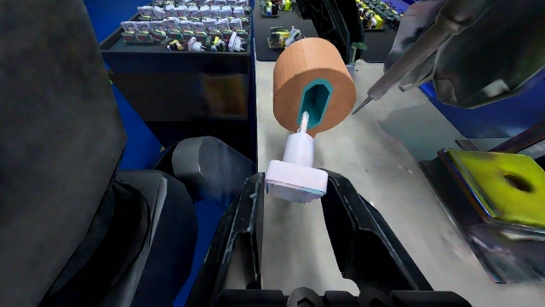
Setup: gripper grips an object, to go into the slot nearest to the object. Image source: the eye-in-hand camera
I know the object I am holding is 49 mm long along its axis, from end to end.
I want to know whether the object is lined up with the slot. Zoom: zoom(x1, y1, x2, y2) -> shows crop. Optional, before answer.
zoom(190, 40, 370, 220)
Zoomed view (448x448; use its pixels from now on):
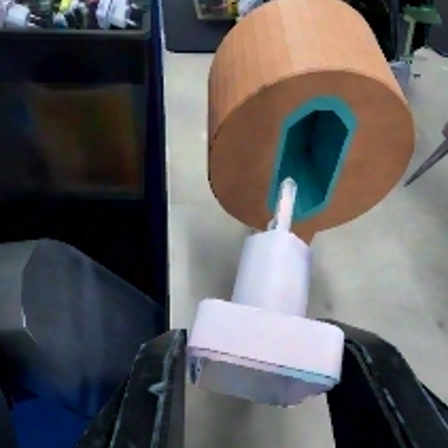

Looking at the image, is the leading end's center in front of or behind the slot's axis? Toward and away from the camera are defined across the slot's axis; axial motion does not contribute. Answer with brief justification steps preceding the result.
Leading end at (281, 202), slot at (307, 168)
Gap along the axis ≈ 15.1 mm
Pushed straight in, it lands at (276, 164)
Its miss has a component of 10.8 px toward the viewer
Scale that way ≈ 2.76 px/mm
Offset = 10.8 / 2.76 = 3.9 mm
Answer: in front

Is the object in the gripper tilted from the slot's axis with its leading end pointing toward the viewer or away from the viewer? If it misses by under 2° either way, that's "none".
toward

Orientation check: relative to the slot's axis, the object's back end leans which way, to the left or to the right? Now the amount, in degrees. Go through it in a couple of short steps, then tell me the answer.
Leading end at (281, 202)
30 mm back along its center line: (262, 308)
If it were straight, that would be at (295, 297)
The difference has a component of 35.9 px to the left
At about 4.43 px/mm, that's 35.9 / 4.43 = 8.1 mm
Its back end leans asin(8.1 / 30) = 16° that way, so its leading end points to the right
Answer: 16° left

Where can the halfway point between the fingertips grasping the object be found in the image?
(248, 329)

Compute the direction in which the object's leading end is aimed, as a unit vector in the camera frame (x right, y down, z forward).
[0.22, -0.90, 0.37]
